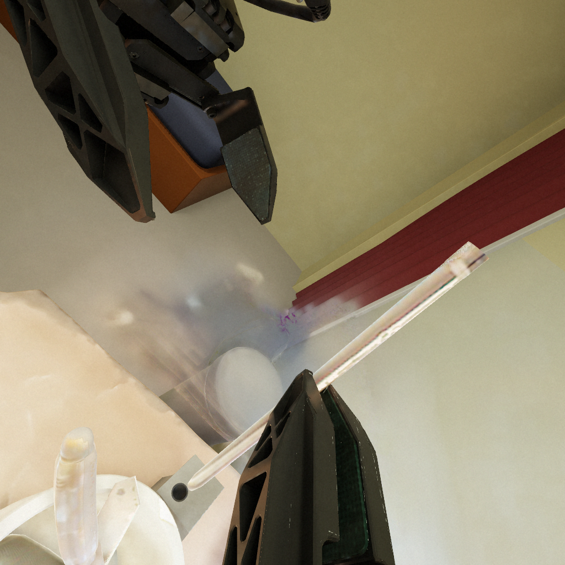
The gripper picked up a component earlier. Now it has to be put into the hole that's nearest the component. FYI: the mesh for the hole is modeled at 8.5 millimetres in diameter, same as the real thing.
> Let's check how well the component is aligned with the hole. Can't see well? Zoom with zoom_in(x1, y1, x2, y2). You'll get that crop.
zoom_in(90, 405, 250, 565)
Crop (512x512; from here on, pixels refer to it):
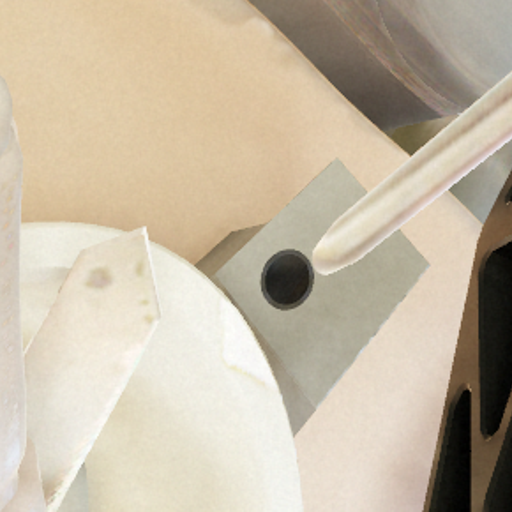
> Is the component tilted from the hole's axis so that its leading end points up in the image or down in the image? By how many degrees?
up, 4°
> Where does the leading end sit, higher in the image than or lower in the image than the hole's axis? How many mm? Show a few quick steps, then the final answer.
Leading end at [325, 257], hole at [287, 278]
Gap along the axis ≈ 31.9 mm
Pushed straight in, it lands at [258, 350]
Its miss has a component of 76.7 px down in the image
Scale that way ≈ 6.38 px/mm
Offset = 76.7 / 6.38 = 12.0 mm
So: lower, 12.0 mm
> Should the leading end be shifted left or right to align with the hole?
right
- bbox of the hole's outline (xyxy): [264, 254, 309, 304]
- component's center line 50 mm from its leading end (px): [492, 120]
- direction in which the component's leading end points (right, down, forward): [-0.61, 0.68, 0.40]
